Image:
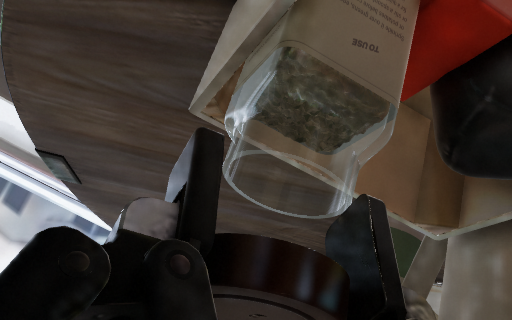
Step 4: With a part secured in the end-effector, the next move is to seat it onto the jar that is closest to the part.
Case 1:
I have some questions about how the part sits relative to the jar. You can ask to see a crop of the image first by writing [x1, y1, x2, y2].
[130, 20, 430, 320]
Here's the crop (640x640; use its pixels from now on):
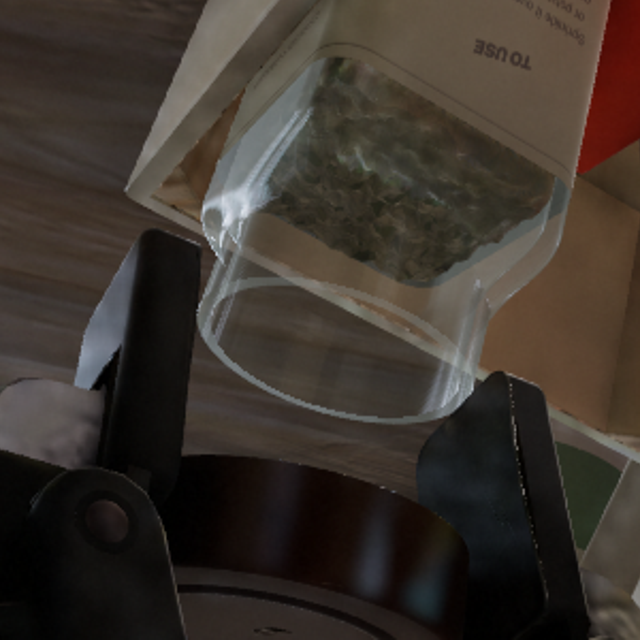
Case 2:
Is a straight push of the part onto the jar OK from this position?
No. Swing the part's rear end 6 degrees left, pivoting on its leading end. Shift the part 5.8 mm away from the camera. Then guide it straight on.
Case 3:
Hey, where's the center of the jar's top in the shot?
(332, 356)
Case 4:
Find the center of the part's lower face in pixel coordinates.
(284, 531)
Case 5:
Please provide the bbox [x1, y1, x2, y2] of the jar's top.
[197, 276, 473, 423]
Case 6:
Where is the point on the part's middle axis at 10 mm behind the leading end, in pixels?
(269, 613)
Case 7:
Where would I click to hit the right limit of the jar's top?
(471, 397)
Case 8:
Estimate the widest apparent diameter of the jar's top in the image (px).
284 px
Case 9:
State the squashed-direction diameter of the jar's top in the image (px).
127 px
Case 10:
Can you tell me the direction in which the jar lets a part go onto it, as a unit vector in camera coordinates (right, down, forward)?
[0.28, -0.84, 0.47]
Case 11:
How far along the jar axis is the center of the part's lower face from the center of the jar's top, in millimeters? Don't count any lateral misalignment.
27.2 mm
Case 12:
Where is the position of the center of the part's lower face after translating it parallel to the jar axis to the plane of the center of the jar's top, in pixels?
(341, 338)
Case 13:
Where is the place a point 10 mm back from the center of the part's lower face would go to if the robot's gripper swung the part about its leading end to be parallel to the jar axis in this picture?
(260, 611)
